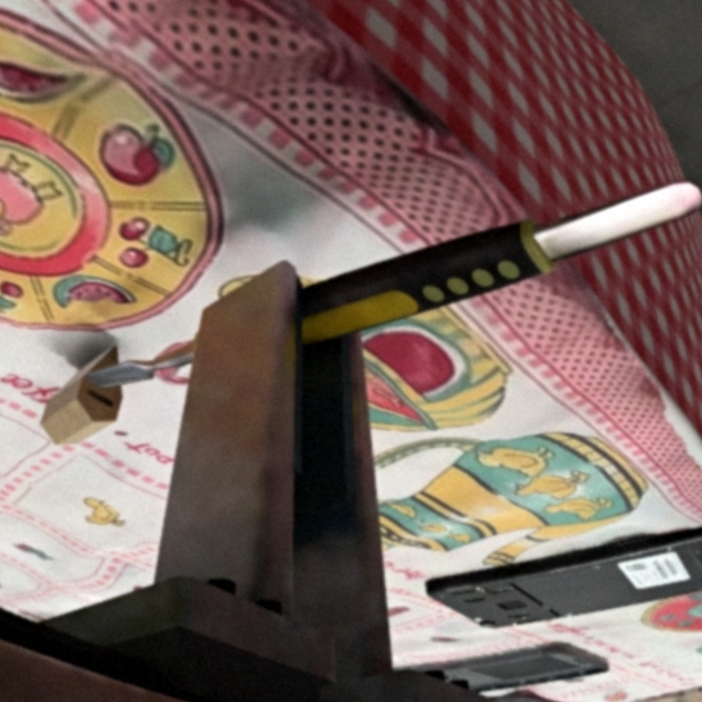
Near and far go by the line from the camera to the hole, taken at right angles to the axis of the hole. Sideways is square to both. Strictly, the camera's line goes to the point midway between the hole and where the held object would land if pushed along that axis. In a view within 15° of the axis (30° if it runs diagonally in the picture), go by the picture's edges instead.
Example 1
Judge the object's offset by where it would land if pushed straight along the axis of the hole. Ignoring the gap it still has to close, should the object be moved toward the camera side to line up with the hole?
No
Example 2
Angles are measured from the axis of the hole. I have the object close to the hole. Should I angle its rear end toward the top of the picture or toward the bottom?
Top
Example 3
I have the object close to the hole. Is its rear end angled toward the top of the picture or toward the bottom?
Bottom
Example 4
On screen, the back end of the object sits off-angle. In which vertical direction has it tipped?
Down
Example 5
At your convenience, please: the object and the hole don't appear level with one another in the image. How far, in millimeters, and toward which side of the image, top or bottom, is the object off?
Toward the top, 4.7 mm
